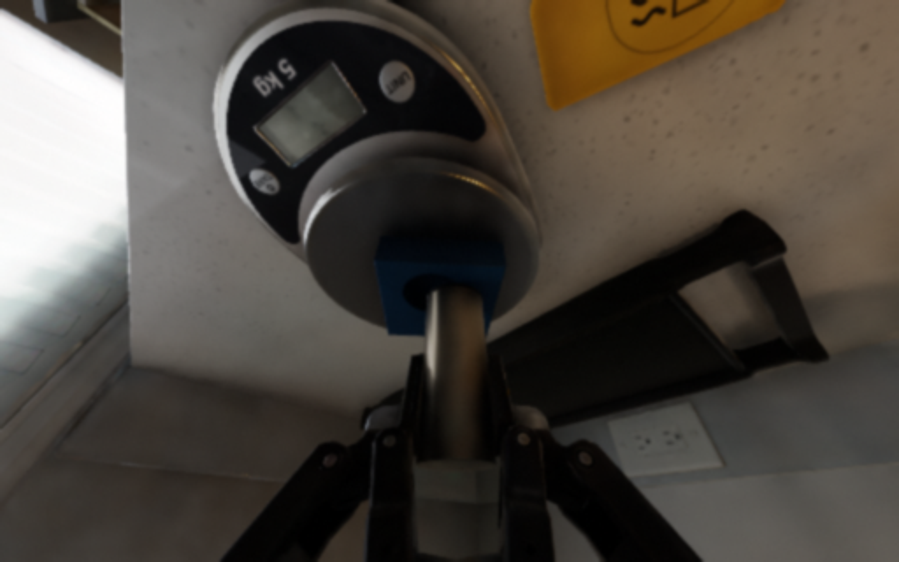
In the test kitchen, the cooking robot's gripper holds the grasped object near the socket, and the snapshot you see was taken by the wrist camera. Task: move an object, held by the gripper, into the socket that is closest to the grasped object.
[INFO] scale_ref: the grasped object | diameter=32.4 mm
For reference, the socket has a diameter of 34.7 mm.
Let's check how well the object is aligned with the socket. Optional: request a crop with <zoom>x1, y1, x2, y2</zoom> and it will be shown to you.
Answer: <zoom>360, 230, 670, 540</zoom>
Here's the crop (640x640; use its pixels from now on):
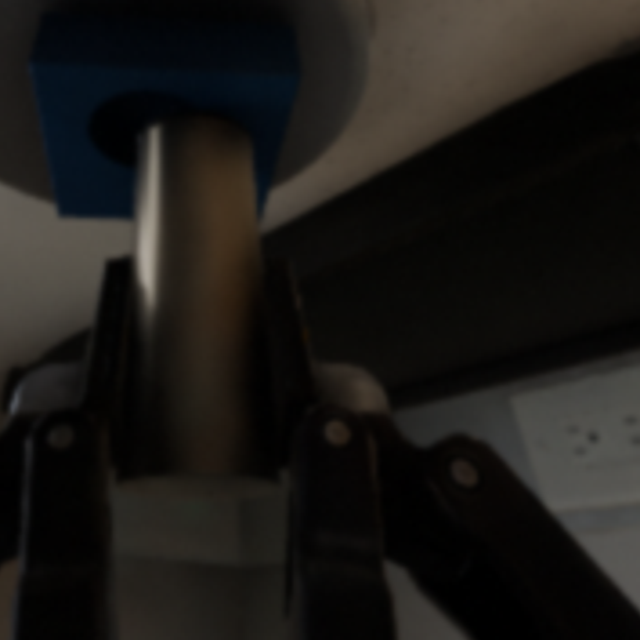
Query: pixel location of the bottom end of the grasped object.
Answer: [194, 146]
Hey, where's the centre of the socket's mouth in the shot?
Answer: [150, 133]
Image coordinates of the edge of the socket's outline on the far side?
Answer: [150, 170]
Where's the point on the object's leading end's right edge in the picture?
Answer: [251, 147]
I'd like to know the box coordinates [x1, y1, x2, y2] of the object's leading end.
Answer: [137, 109, 251, 178]
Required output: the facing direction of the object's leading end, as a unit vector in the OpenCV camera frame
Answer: [0.00, -0.76, 0.65]
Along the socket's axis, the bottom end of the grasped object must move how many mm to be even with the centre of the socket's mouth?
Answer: 1.5 mm
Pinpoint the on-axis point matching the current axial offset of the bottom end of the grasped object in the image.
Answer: [149, 137]
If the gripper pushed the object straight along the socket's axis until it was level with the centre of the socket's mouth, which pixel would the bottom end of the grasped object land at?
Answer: [194, 142]
